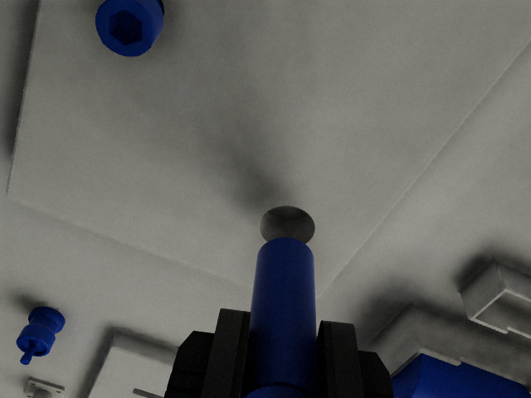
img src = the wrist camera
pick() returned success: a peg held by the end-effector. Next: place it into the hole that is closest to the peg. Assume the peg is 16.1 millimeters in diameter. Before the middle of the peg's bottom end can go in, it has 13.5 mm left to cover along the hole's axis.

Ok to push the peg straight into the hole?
Not yet. Tilt the peg's tail end 6° further from the camera, pivoting on its leading end. Then guide it straight in.
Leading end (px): (285, 259)
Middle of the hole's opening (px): (286, 228)
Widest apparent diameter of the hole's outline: 55 px
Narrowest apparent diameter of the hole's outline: 42 px
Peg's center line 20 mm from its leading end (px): (283, 309)
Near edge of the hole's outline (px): (288, 206)
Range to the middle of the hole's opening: 15.2 cm
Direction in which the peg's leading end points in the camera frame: [0.06, -0.51, 0.86]
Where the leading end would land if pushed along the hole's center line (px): (287, 228)
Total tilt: 7°
